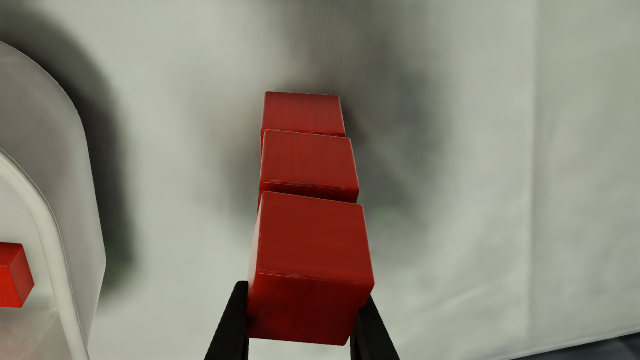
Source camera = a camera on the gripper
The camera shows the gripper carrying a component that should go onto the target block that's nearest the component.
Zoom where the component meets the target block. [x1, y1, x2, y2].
[220, 100, 470, 350]
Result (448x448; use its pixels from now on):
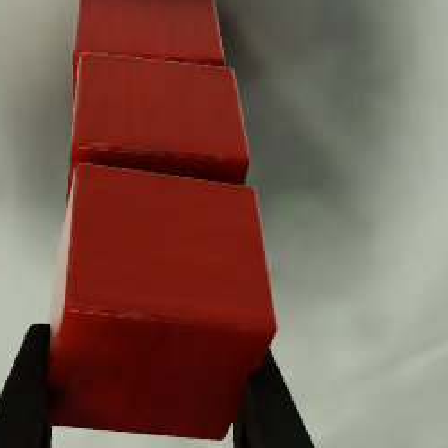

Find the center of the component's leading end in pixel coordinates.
(150, 234)

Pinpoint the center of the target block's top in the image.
(151, 218)

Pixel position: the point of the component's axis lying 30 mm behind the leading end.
(152, 376)

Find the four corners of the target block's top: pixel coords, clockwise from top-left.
(70, 142), (253, 158), (220, 285), (58, 273)

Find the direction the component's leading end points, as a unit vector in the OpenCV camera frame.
[-0.04, -0.65, 0.76]

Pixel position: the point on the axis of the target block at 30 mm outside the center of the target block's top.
(155, 349)

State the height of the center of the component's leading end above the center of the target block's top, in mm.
2.6 mm

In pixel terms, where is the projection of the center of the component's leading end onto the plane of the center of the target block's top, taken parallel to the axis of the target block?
(149, 225)

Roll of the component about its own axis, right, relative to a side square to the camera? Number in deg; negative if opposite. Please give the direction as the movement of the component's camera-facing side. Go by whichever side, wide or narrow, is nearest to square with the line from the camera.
12

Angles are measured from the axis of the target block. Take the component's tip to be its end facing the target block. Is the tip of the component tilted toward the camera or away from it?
toward

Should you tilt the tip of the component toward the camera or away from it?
away

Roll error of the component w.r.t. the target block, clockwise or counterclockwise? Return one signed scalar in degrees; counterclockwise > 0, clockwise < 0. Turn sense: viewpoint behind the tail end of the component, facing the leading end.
-4

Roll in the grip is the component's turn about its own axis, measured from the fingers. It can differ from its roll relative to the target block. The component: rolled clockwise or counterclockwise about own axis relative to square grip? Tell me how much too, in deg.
Clockwise, 10°

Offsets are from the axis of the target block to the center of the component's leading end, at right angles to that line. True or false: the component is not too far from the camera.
False

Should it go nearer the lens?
Yes
